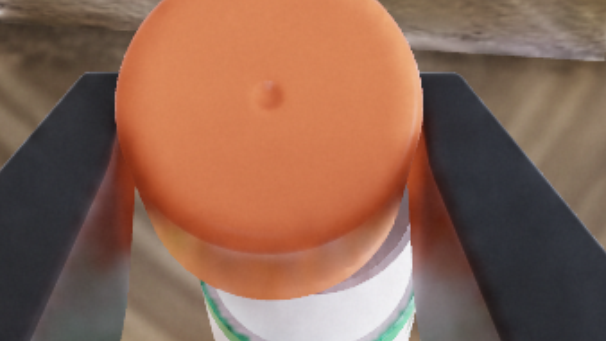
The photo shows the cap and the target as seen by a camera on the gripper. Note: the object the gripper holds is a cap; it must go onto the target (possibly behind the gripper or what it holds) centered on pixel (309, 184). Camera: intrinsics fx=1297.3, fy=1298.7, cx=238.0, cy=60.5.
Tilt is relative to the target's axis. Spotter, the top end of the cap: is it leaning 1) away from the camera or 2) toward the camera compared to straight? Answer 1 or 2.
2
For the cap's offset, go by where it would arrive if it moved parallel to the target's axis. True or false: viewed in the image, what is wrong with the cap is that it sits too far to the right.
False
